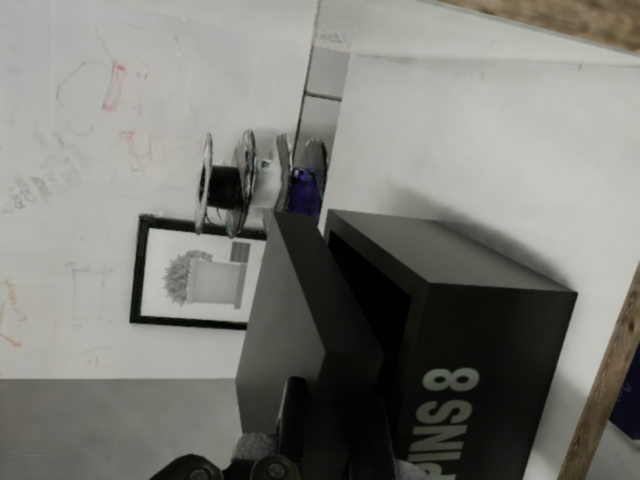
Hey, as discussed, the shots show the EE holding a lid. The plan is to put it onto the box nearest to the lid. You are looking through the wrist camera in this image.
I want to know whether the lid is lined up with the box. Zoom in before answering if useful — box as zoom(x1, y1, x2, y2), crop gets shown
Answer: zoom(220, 90, 610, 480)
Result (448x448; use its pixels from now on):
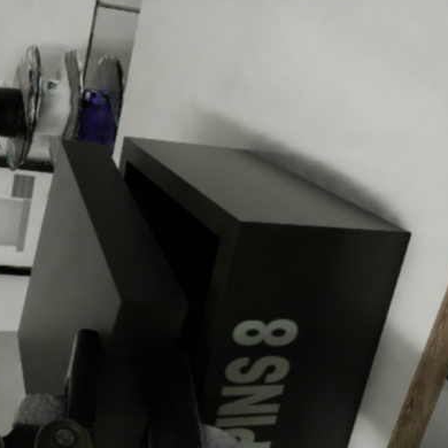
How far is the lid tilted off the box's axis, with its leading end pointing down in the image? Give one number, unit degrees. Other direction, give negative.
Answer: +1
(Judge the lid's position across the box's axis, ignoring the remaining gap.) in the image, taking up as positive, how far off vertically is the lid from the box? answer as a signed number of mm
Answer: -7.2 mm
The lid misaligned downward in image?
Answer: Yes
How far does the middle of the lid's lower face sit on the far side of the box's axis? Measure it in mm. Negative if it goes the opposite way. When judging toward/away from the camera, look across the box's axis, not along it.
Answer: +13.2
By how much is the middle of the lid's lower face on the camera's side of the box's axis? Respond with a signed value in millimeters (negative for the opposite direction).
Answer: -13.2
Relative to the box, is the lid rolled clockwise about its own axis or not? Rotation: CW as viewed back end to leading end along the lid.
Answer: Yes
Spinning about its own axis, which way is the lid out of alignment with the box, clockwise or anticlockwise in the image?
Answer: It's out clockwise.
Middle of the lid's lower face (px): (104, 324)
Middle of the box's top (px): (143, 303)
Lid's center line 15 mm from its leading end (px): (64, 323)
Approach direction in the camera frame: [0.94, 0.08, 0.32]
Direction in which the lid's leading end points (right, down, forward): [0.94, 0.10, 0.32]
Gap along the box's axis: 10.0 mm
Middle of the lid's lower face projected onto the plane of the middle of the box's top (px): (130, 324)
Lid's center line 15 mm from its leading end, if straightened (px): (64, 324)
